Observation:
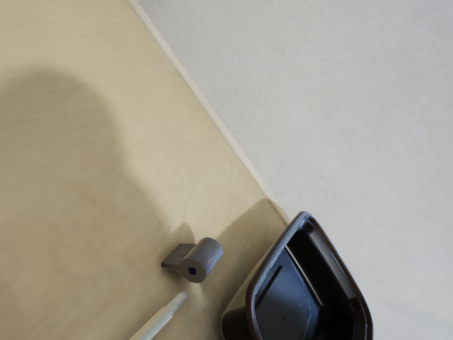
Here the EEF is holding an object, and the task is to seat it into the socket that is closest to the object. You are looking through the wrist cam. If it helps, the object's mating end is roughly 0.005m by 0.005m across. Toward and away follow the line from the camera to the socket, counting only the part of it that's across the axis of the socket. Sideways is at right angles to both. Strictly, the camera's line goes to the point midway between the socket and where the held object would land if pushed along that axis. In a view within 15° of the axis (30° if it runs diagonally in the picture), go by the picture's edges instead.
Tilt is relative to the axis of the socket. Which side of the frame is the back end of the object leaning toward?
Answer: Left

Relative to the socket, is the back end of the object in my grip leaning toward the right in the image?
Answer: No

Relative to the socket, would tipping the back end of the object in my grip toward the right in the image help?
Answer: Yes

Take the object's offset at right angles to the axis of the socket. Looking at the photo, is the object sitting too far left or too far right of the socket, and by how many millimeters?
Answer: Too far right, 6 mm
